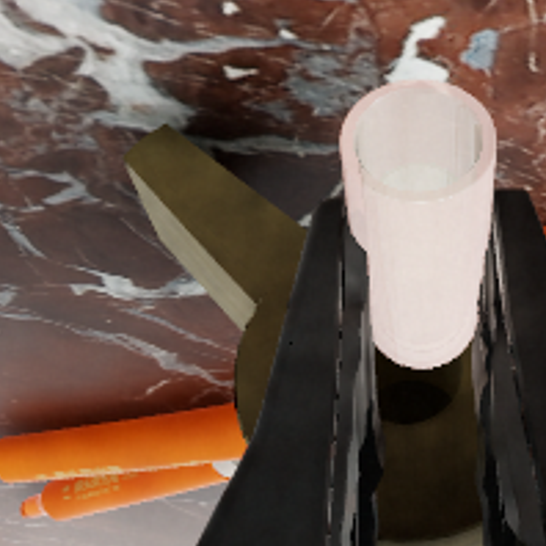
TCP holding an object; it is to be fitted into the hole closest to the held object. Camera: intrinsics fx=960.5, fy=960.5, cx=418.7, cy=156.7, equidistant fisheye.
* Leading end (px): [421, 315]
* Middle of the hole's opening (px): [405, 370]
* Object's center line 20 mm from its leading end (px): [419, 229]
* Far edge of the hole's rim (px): [402, 319]
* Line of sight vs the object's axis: 27°
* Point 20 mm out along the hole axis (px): [399, 302]
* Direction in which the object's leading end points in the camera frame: [0.01, 0.59, 0.81]
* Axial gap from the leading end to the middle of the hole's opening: 13 mm
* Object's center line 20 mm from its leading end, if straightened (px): [417, 229]
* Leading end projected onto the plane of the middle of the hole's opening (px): [423, 359]

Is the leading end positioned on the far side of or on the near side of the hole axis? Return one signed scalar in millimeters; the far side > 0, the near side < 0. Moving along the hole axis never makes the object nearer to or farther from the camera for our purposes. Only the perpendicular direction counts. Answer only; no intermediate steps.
1

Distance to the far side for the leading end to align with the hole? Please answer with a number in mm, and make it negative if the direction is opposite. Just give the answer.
-1
